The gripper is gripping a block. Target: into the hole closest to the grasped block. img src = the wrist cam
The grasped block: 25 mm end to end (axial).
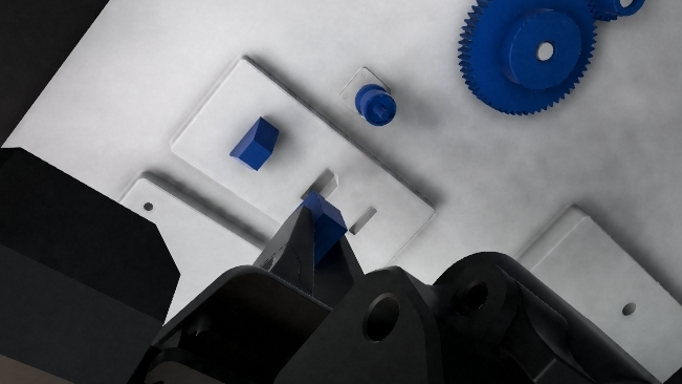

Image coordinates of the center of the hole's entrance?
(321, 188)
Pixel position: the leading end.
(307, 209)
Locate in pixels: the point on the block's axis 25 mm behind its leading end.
(316, 241)
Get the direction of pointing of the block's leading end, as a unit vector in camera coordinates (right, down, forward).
[-0.22, -0.38, 0.90]
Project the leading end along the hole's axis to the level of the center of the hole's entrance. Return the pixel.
(302, 189)
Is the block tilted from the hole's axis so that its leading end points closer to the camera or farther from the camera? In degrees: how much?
closer, 1°
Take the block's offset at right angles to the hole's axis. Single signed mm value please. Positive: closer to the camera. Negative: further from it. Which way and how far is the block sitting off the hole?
3
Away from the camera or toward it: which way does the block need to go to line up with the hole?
away
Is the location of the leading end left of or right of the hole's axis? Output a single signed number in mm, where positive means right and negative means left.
-8
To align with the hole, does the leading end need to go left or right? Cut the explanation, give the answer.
right
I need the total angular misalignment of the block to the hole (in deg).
1°
